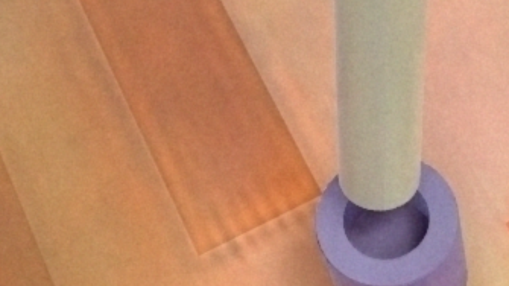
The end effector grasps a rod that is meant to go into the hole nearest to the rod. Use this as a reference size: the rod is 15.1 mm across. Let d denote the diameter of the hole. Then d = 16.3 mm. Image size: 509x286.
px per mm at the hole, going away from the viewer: 4.9
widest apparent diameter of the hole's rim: 87 px
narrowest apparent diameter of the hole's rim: 80 px
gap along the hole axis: 4.3 mm
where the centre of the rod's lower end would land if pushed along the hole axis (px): x=381, y=187
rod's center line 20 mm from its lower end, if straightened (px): x=367, y=133
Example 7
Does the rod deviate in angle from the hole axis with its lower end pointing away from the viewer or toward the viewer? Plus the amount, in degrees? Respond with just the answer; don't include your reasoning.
11° toward
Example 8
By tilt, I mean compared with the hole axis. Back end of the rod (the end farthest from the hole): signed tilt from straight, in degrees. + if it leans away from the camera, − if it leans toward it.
11°
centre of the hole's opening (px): x=386, y=218
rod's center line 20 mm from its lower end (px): x=379, y=111
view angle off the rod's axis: 36°
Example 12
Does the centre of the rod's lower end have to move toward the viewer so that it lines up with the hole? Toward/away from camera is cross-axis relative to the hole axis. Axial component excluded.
yes
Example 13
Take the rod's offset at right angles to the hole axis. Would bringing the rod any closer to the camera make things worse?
No
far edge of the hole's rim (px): x=375, y=180
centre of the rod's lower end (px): x=379, y=178
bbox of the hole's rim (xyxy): [343, 178, 429, 259]
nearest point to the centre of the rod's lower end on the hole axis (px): x=383, y=210
